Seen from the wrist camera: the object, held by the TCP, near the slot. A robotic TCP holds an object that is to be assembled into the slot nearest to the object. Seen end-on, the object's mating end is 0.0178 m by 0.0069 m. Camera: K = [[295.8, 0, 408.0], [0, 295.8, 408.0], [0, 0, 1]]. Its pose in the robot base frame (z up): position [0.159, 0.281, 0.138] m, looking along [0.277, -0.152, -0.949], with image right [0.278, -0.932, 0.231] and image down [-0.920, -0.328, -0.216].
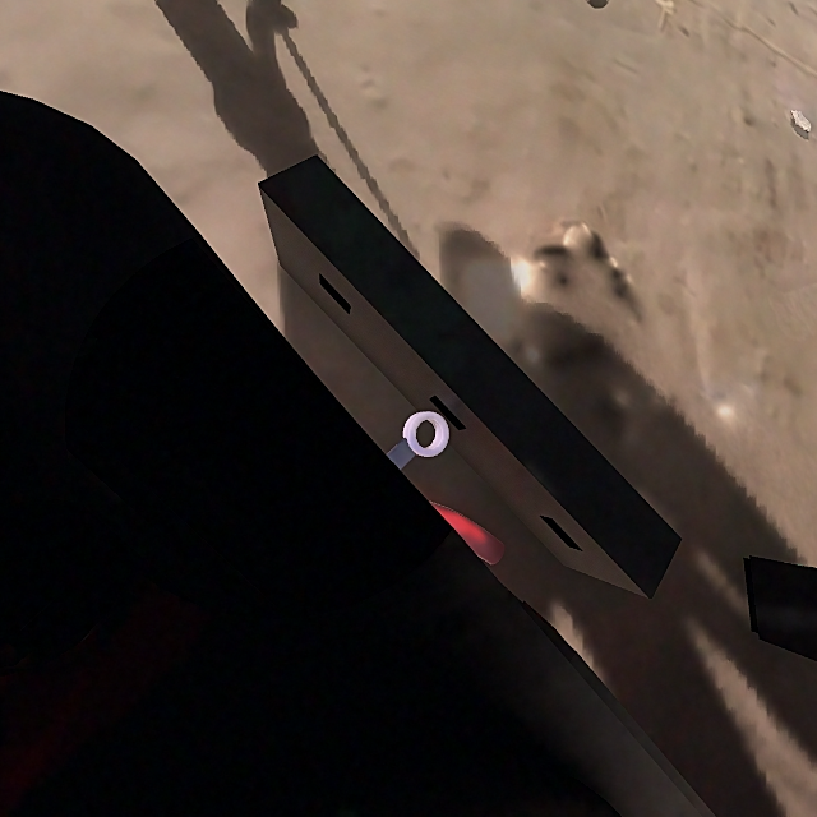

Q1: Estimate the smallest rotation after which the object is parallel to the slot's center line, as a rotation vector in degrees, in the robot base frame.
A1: [2, 4, 1]
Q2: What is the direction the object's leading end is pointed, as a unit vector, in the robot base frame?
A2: [0.87, -0.49, 0.07]
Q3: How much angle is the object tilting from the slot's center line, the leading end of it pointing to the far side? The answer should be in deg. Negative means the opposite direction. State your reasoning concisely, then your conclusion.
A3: If it were straight, the object would be seen about 68° from end-on
It's seen about 72° from end-on
Its tail end leans 72 - 68 = 4° to the far side, so its leading end points to the near side
=> -4
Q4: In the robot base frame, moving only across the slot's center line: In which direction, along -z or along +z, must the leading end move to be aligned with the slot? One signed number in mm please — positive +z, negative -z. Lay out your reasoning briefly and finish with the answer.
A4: Move right ≈ 0.2 mm, along [-0.48, -0.87, 0.11]
Move to the far side ≈ -0.2 mm, along [-0.05, -0.10, -0.99]
z: 0.2 × 0.11 + -0.2 × -0.99 = 0.2 mm
=> 0.2
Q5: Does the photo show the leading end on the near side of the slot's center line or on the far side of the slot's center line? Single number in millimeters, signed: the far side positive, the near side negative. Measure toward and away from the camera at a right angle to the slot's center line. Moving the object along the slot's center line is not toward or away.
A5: 0.2
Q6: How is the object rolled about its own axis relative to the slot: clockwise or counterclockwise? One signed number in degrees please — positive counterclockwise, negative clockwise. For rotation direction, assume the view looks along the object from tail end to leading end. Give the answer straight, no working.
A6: -12
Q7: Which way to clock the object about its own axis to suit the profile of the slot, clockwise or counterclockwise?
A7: counterclockwise
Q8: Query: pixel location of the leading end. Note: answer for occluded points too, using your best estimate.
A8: [441, 418]
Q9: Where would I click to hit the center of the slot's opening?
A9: [447, 413]
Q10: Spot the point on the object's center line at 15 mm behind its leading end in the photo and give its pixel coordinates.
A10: [415, 443]
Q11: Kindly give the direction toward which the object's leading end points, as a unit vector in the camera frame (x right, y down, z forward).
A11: [0.71, -0.66, 0.25]
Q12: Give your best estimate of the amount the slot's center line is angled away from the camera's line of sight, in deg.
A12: 67
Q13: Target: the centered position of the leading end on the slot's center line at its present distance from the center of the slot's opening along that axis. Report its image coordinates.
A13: [441, 419]
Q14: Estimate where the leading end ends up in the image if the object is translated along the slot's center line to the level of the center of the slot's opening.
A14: [446, 413]
